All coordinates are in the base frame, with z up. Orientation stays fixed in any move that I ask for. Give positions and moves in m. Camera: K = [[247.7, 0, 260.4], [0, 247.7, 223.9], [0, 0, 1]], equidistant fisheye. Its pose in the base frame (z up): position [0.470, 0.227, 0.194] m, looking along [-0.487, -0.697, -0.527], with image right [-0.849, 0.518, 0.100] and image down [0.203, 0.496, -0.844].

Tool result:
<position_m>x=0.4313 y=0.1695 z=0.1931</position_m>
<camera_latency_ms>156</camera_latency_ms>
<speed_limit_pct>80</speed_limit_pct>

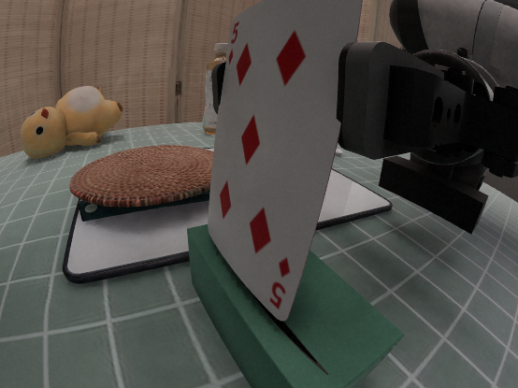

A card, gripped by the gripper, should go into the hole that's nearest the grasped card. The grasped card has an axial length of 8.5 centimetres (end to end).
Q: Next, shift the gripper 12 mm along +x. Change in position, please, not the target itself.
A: x=0.0120 y=0.0000 z=0.0000

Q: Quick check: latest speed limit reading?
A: 80%
